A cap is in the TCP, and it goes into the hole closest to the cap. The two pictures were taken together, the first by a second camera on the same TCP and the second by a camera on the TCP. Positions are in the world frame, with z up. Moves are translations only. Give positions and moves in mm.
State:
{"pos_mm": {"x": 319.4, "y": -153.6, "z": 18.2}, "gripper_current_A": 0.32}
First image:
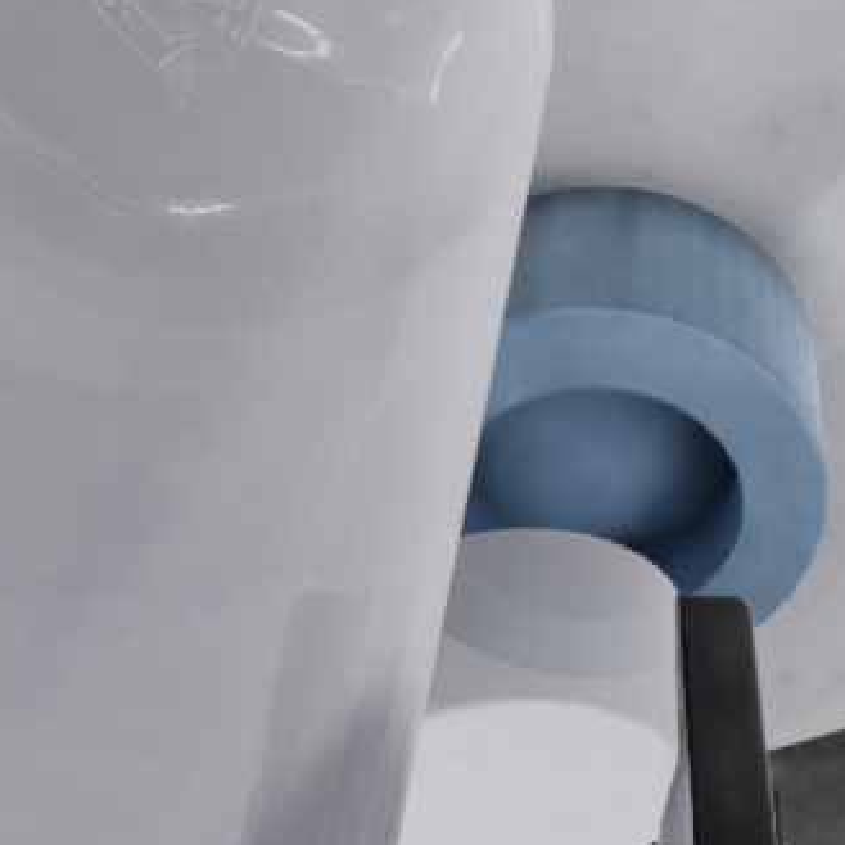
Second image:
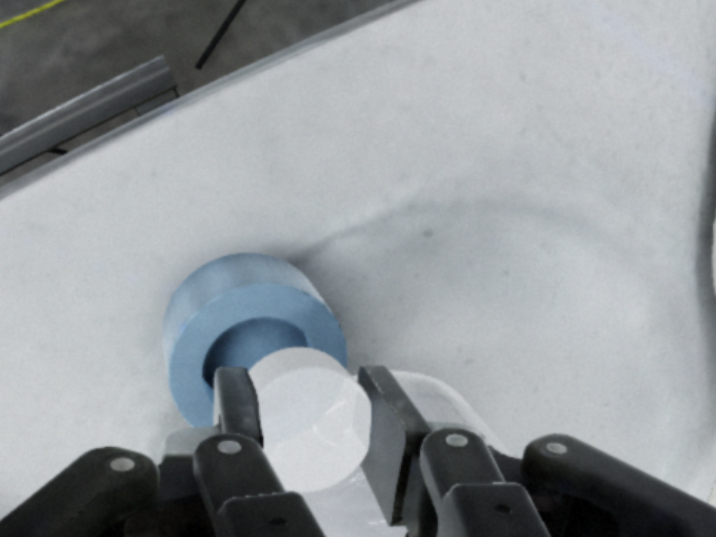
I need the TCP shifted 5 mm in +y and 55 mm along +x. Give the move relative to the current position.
{"x": 55.0, "y": 5.0, "z": 0.0}

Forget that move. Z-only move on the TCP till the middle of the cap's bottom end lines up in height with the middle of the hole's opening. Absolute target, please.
{"x": 319.4, "y": -153.6, "z": -0.7}
